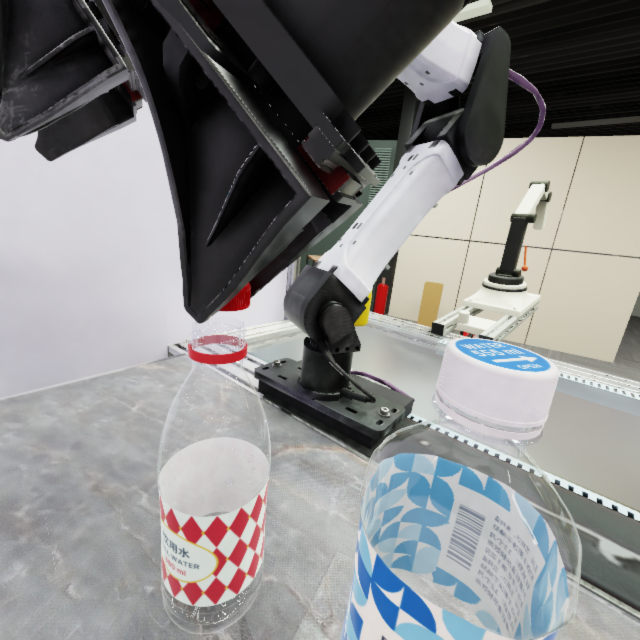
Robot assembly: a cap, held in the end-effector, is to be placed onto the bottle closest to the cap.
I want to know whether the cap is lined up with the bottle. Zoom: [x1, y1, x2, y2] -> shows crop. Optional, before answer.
[160, 270, 260, 370]
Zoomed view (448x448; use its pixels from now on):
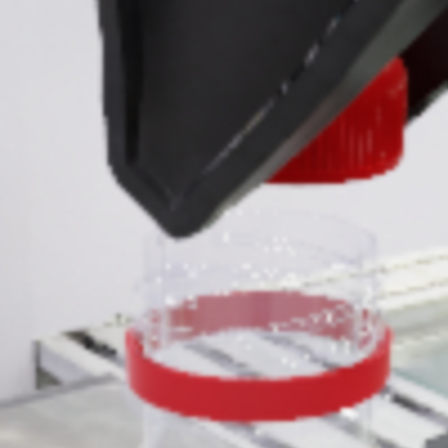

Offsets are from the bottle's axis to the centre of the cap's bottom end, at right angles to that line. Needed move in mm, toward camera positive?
9 mm

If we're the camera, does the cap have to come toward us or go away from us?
toward us

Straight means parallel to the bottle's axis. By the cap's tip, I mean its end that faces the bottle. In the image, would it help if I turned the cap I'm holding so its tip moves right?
Yes

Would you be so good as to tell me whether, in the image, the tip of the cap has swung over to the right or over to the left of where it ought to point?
It has swung 2° over to the left.

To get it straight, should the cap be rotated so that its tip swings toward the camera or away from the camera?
Toward the camera

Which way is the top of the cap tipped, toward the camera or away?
toward

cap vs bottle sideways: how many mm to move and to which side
1 mm, left

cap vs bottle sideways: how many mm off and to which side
1 mm, right
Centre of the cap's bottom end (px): x=274, y=145
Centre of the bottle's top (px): x=263, y=239
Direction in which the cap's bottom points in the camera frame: [-0.15, 0.94, 0.31]
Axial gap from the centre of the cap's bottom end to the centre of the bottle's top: 8 mm
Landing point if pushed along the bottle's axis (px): x=272, y=216
